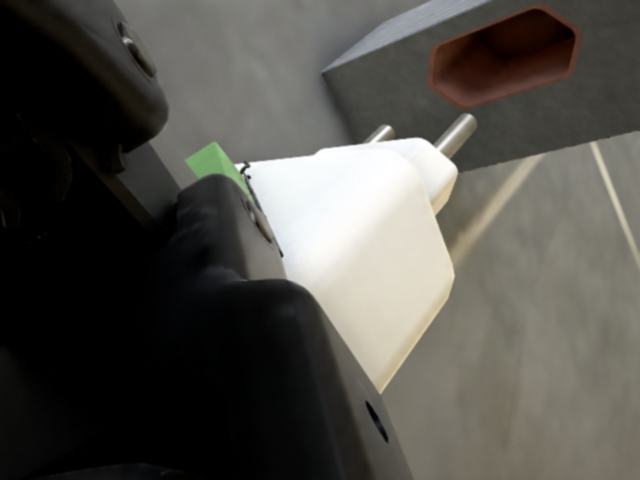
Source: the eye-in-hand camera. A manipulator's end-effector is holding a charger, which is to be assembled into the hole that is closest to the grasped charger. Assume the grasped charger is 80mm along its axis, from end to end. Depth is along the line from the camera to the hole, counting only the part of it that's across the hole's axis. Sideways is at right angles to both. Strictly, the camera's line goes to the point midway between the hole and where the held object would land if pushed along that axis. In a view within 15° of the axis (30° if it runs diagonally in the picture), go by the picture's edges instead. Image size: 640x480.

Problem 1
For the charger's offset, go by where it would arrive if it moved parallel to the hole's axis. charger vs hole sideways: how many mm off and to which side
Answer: 1.5 mm, left
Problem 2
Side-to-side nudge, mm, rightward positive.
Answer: 1.5 mm
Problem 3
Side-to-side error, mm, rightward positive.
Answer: -1.5 mm
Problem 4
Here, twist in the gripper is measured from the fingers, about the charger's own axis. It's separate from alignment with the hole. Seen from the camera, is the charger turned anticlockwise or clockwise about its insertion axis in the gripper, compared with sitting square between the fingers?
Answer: Clockwise
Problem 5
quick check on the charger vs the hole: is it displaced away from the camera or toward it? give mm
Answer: away from the camera, 6.0 mm
